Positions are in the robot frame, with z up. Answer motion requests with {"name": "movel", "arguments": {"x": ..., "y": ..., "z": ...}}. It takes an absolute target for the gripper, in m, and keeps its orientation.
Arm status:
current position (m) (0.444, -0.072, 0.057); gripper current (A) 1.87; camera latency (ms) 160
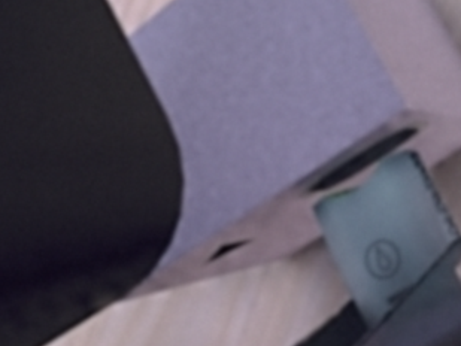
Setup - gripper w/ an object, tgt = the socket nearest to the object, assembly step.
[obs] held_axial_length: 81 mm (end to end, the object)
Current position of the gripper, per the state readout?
(0.444, -0.072, 0.057)
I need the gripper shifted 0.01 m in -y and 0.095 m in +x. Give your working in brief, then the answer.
Now at (0.444, -0.072, 0.057)
Move by (0.095, -0.010, 0.000)
x: 0.444 + 0.095 = 0.539
y: -0.072 - 0.010 = -0.082
z: 0.057 + 0.000 = 0.057
=> {"name": "movel", "arguments": {"x": 0.539, "y": -0.082, "z": 0.057}}
